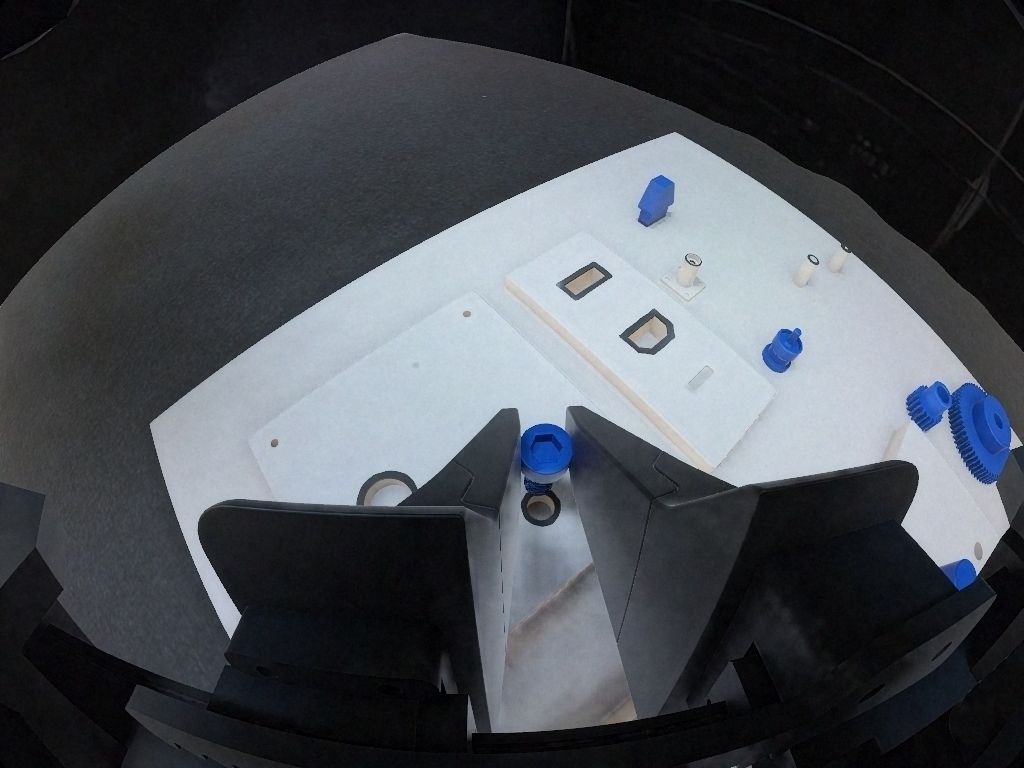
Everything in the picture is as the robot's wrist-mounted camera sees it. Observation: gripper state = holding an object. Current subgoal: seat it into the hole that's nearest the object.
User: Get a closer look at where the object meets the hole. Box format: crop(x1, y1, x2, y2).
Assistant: crop(470, 420, 580, 530)
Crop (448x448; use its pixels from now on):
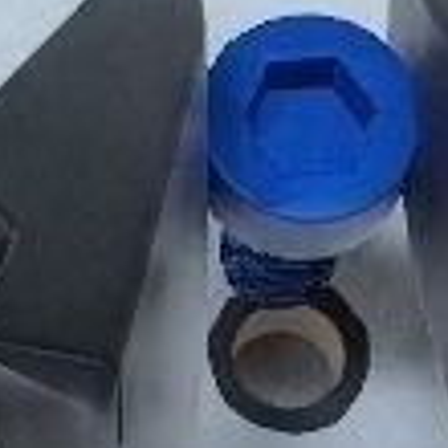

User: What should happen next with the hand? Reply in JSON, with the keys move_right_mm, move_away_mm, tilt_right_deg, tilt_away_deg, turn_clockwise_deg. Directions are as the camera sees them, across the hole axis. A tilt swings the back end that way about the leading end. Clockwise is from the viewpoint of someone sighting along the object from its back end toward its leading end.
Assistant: {"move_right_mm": 2.7, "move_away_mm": -3.1, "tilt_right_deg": 0, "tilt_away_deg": 1, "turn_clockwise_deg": 0}
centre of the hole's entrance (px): [289, 353]
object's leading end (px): [277, 255]
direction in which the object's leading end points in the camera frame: [0.00, 0.49, 0.87]
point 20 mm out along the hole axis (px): [310, 282]

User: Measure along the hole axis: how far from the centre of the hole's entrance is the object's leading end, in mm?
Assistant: Hard to tell when looking along the axis: probably 11 to 26 mm. A side view would help.
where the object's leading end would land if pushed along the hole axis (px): [265, 307]
